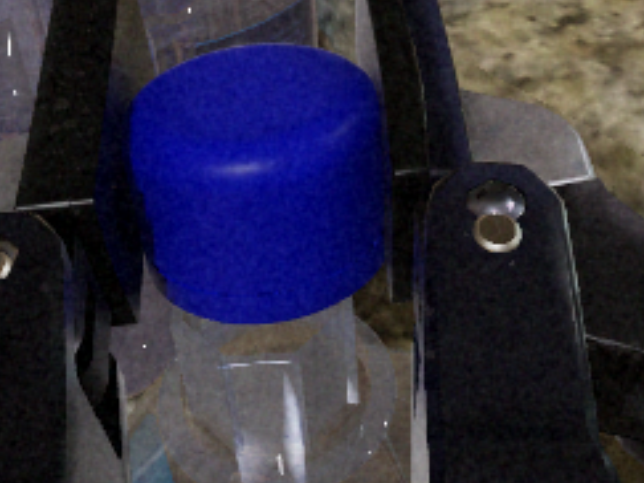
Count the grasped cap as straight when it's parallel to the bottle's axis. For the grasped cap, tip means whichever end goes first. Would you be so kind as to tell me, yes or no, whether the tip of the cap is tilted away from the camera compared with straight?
No

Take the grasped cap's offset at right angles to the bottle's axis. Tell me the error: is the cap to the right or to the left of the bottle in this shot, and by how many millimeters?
To the right, 1.7 millimeters

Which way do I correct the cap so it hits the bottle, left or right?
left

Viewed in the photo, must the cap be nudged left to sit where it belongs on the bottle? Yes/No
Yes
